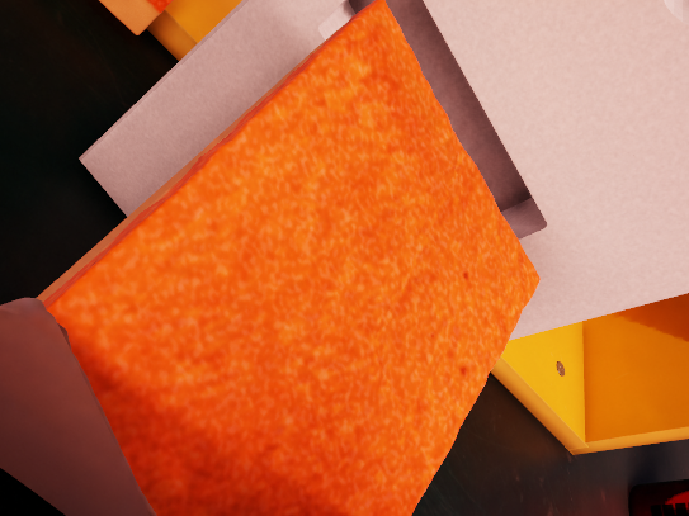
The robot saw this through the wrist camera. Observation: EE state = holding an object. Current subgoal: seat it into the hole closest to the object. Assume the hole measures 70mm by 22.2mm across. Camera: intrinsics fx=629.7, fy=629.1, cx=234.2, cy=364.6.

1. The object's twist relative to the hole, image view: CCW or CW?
CW
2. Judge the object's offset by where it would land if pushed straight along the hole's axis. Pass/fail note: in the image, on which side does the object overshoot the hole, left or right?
Right
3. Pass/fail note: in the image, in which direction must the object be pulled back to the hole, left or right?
Left
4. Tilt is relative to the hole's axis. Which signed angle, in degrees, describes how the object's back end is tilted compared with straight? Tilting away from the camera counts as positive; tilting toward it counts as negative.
+10°
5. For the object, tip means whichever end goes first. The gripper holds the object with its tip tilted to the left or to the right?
The tip is tilted to the right.
